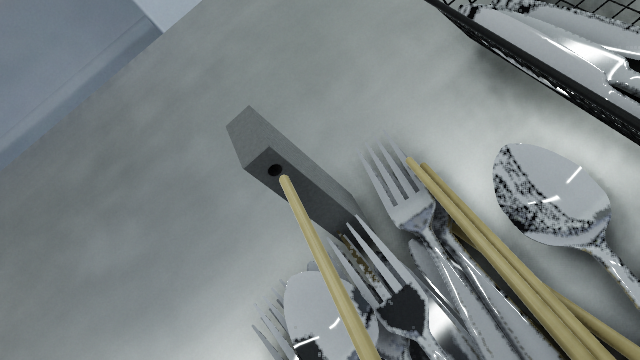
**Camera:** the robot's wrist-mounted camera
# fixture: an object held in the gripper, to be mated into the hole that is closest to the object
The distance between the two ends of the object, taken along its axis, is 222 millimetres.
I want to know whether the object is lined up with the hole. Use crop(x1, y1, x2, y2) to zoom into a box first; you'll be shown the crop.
crop(220, 120, 320, 220)
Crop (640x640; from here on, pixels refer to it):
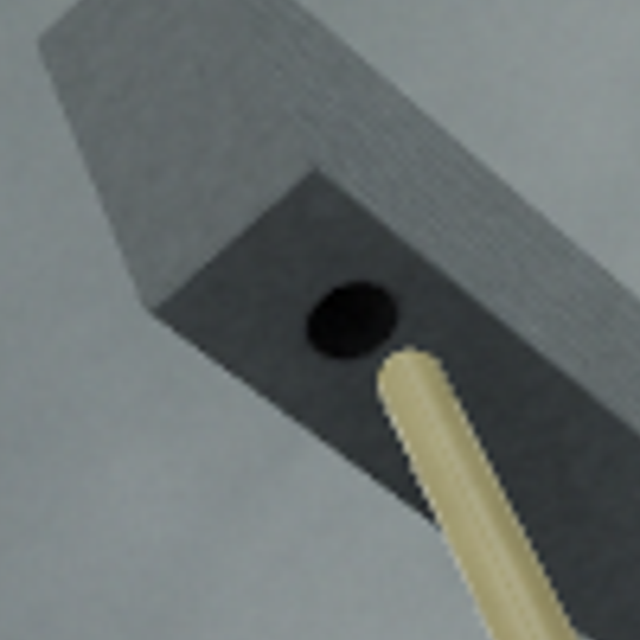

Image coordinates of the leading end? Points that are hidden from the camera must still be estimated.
[402, 365]

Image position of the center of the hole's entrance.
[352, 321]

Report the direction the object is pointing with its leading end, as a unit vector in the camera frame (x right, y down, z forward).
[-0.37, -0.68, 0.64]

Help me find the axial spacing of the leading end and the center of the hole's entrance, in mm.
12 mm

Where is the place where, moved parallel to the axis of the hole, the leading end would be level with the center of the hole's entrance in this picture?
[346, 250]

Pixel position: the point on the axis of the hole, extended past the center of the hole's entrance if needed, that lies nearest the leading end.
[407, 437]

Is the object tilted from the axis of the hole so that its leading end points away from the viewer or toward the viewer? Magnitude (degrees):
Toward, 6.4°

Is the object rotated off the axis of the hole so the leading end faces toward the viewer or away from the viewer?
Toward

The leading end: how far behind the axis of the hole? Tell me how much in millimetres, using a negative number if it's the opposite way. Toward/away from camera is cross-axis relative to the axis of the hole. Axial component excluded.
-6

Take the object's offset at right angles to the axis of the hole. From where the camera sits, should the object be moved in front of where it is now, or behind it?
behind
